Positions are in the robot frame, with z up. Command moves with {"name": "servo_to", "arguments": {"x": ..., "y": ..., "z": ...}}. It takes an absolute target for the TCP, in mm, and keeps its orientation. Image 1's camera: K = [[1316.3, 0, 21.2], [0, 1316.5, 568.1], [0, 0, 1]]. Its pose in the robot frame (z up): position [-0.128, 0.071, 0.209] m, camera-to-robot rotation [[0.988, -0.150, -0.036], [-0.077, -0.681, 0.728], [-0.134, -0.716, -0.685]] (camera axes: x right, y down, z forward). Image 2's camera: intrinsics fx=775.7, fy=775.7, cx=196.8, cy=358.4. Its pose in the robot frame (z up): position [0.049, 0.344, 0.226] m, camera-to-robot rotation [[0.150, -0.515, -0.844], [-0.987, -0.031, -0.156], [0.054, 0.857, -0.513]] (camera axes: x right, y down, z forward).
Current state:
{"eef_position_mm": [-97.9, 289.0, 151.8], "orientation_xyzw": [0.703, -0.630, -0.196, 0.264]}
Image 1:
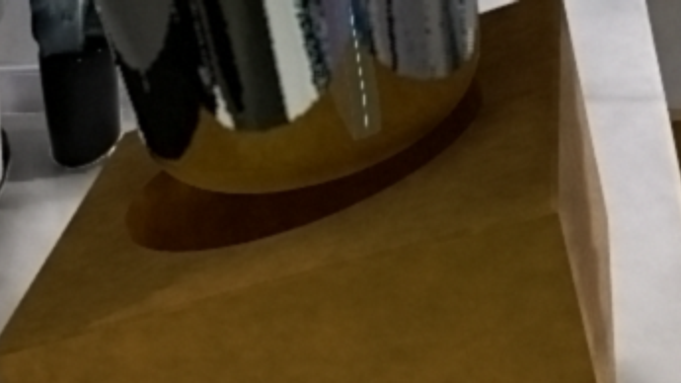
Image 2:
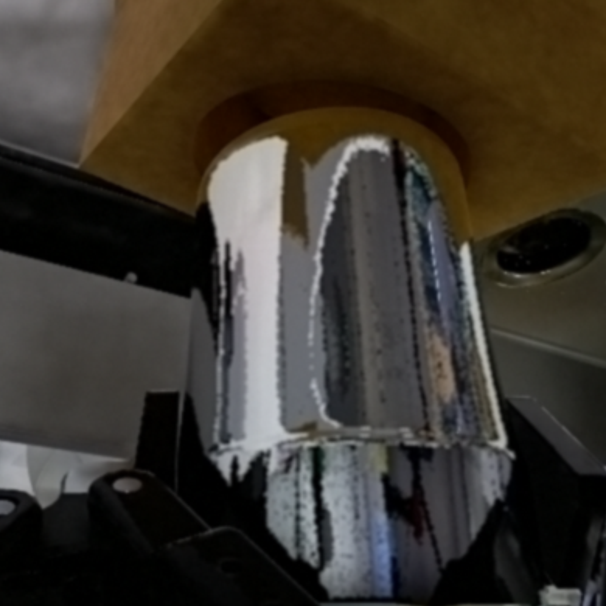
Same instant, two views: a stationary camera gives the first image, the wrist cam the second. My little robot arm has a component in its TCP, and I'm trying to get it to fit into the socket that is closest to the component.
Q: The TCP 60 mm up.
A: {"name": "servo_to", "arguments": {"x": -97.9, "y": 289.0, "z": 211.8}}
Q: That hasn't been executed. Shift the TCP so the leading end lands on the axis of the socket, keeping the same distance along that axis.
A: {"name": "servo_to", "arguments": {"x": -102.4, "y": 287.6, "z": 150.8}}
